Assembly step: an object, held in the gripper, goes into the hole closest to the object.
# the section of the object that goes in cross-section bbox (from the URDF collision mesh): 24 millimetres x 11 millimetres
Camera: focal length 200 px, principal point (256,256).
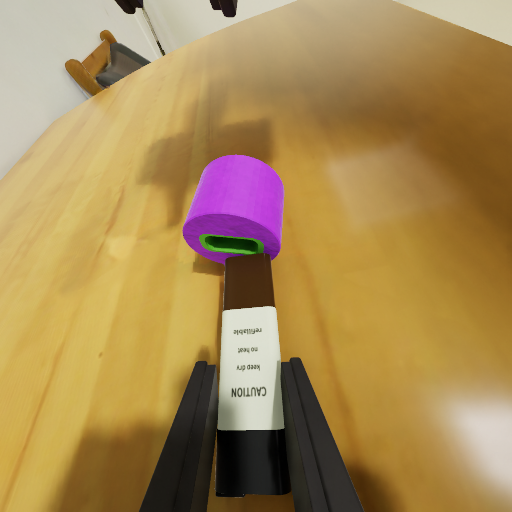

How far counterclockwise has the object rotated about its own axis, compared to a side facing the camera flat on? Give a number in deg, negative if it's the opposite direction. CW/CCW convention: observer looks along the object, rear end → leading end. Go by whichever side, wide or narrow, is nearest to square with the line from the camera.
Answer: 11.1
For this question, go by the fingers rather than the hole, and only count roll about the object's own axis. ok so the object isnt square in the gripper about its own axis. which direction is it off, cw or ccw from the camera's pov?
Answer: ccw
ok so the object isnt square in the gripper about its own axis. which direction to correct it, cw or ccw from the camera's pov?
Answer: cw
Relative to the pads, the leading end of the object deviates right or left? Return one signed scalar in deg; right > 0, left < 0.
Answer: -0.5
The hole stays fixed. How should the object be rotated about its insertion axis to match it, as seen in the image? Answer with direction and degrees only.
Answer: clockwise 9.8 degrees
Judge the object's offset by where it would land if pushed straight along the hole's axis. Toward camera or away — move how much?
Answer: 5.8 mm toward the camera.
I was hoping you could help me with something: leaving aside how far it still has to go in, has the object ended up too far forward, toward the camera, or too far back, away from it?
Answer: back
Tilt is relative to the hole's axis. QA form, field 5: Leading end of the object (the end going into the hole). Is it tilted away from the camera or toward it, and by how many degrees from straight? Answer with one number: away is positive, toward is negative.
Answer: 3.5°
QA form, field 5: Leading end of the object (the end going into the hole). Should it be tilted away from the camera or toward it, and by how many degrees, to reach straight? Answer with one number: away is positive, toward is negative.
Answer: -3.5°
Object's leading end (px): (248,260)
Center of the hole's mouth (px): (231,245)
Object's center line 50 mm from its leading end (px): (250,369)
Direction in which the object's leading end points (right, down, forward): [-0.04, -0.86, 0.51]
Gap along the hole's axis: 3.7 mm
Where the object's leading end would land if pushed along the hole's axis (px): (249,254)
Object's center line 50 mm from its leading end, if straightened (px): (231,368)
